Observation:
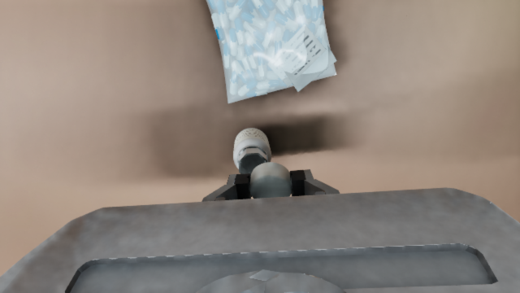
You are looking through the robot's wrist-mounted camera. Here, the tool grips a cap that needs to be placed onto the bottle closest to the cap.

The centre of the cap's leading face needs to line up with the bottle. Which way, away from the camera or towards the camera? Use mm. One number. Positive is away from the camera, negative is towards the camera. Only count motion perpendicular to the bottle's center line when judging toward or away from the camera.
-4.5
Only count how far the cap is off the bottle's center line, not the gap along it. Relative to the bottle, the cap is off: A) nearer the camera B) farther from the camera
B
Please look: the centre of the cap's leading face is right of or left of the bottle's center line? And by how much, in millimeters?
Right, 12.2 mm
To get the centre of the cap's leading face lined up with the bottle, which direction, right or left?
Left
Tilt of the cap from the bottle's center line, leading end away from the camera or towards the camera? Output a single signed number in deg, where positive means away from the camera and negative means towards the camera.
-13.6
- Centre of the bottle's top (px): (253, 166)
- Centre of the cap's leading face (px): (270, 177)
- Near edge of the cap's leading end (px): (268, 162)
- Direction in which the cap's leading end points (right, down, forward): [0.05, -0.58, 0.81]
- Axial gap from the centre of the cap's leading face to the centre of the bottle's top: 13.1 mm
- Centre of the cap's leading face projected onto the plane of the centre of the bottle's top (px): (269, 169)
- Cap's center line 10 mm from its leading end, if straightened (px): (272, 184)
